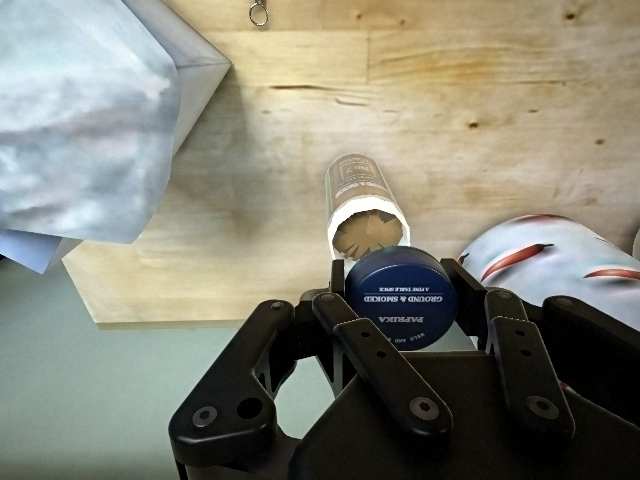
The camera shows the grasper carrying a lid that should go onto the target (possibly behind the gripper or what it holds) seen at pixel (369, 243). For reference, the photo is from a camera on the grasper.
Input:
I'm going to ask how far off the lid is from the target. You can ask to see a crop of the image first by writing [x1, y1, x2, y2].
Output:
[290, 130, 520, 360]
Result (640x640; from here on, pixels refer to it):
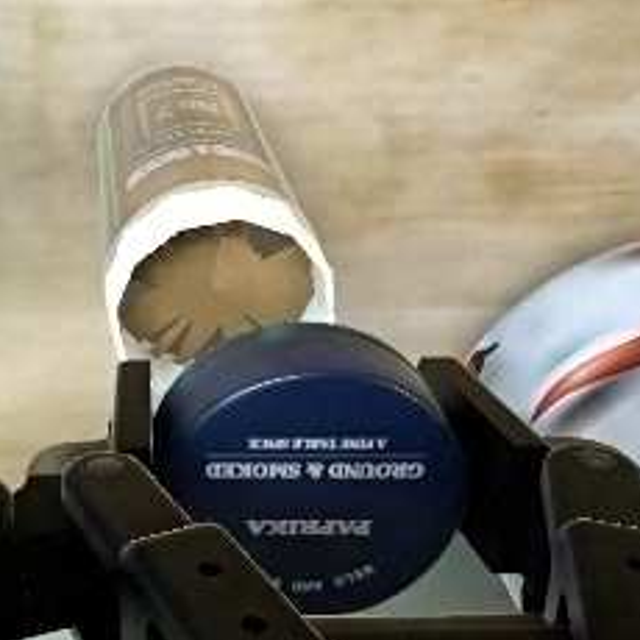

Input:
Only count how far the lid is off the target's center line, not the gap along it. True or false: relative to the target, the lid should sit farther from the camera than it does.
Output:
False

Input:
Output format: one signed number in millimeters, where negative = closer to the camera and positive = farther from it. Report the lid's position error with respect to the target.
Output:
13.1

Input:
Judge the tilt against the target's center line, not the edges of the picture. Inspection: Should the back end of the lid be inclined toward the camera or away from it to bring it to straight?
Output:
The back end should be inclined 7° away from the camera.

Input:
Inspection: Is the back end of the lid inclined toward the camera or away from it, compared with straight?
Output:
The back end is inclined 7° toward the camera.

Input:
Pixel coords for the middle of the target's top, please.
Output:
(222, 316)

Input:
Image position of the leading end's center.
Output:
(292, 451)

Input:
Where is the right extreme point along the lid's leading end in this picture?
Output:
(438, 411)

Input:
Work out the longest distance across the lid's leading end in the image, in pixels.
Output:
295

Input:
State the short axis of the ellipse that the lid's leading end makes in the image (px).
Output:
240

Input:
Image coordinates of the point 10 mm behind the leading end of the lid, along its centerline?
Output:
(303, 484)

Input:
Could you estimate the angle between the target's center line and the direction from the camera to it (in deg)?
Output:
33

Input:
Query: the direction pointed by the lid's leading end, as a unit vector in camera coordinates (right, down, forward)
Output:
[0.03, -0.42, 0.91]

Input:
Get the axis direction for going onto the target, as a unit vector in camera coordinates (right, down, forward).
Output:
[-0.02, -0.51, 0.86]

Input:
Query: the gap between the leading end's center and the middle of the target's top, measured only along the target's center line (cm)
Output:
2.90

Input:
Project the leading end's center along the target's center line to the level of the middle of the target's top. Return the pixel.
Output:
(261, 359)

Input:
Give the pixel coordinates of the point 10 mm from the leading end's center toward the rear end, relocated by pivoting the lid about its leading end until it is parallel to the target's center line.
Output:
(305, 489)
